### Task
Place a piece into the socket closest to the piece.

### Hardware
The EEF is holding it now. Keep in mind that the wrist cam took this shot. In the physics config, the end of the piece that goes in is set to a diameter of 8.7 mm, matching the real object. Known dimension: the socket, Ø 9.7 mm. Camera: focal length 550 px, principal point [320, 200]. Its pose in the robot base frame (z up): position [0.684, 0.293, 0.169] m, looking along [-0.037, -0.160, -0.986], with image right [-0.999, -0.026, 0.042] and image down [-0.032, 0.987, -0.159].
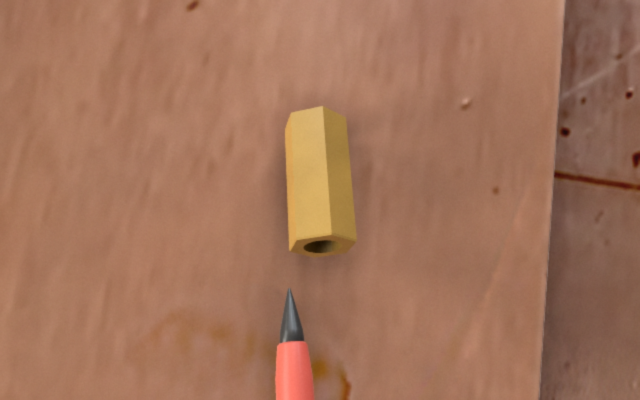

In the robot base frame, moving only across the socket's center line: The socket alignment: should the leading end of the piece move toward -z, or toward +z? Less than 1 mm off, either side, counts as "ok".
+z
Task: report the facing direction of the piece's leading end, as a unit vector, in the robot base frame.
[0.09, -0.96, -0.25]
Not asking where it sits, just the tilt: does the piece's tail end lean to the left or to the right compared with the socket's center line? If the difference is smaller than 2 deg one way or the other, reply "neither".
neither
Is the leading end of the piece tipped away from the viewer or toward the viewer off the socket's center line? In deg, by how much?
0 deg
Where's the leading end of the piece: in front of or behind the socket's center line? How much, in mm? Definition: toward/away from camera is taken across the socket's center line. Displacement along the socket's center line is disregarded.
behind, 3.5 mm
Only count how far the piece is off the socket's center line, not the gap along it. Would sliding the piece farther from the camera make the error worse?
Yes
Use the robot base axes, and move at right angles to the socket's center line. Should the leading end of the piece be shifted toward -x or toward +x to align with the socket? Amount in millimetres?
-x, 8.8 mm
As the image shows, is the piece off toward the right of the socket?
No
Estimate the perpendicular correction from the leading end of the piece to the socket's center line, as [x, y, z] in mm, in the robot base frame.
[-8.8, -1.6, 3.5]
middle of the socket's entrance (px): [322, 246]
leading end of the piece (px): [289, 288]
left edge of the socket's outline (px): [303, 247]
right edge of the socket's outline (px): [341, 245]
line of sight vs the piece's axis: 76 deg
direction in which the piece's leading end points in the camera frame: [-0.08, -0.92, 0.39]
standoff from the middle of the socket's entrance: 9.4 mm
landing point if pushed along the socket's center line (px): [287, 252]
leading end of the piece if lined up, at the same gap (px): [324, 283]
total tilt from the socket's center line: 1 deg
